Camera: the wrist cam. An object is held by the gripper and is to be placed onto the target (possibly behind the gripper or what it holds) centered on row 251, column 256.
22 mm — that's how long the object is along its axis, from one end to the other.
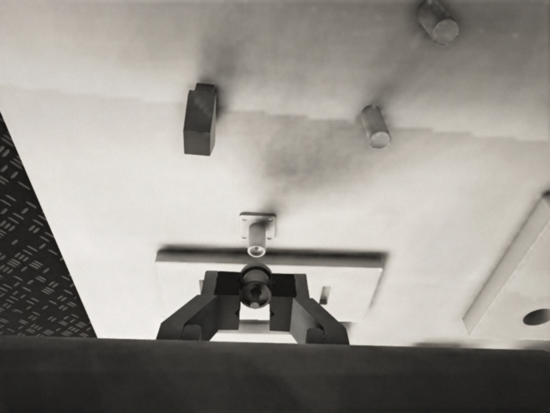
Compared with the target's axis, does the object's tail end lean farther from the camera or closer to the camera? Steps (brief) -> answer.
If it were straight, the object would be seen about 52° from end-on
It's seen about 30° from end-on
Its tail end leans 52 - 30 = 22° closer to the camera, so its leading end points farther from the camera
Answer: Closer
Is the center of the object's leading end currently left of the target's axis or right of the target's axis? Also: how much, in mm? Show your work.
Leading end at (256,276), target at (256,251)
Gap along the axis ≈ 13.2 mm
Pushed straight on, it lands at (256,253)
Its miss has a component of 0.3 px right
Scale that way ≈ 2.17 px/mm
Offset = 0.3 / 2.17 = 0.1 mm
Answer: 0.1 mm right
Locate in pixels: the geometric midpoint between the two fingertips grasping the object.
(255,282)
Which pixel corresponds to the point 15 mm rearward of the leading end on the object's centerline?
(255,295)
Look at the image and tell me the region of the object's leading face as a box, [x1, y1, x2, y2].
[239, 261, 272, 290]
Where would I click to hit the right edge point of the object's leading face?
(272,277)
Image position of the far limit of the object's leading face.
(255,291)
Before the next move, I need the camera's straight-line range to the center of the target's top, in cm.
19.4 cm
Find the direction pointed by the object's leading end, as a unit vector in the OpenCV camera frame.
[-0.02, -0.35, 0.94]
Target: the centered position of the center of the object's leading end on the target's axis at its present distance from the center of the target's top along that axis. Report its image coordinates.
(255,274)
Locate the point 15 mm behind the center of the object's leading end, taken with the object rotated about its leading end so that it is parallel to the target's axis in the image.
(255,305)
